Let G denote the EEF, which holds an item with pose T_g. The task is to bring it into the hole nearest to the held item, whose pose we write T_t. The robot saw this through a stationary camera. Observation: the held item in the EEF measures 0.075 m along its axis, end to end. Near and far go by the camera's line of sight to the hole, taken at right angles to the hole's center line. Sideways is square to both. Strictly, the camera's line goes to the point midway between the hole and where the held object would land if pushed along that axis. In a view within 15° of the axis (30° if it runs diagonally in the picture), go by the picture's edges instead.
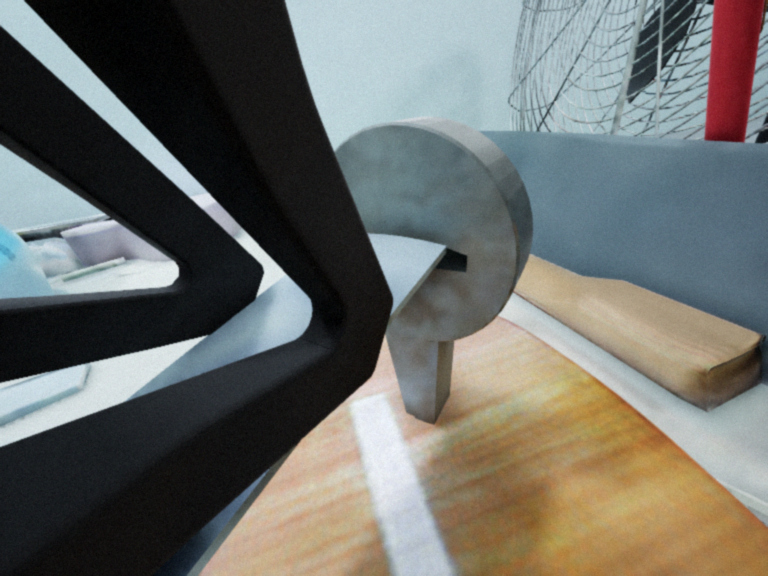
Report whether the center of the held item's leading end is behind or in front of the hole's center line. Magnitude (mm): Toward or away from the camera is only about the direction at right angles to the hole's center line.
0 mm
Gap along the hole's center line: 1 mm
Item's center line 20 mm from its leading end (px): [340, 284]
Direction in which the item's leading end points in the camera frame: [0.52, -0.59, 0.61]
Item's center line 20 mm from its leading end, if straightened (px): [338, 273]
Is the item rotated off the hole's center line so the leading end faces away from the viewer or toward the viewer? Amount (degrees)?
Toward, 6 degrees
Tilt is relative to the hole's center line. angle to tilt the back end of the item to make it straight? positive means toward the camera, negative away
+6°
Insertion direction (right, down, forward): [0.53, -0.47, 0.70]
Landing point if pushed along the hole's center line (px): [389, 238]
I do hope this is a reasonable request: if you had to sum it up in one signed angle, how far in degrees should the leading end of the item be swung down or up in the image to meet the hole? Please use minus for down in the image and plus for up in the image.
-6°
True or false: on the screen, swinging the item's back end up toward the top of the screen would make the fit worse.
False
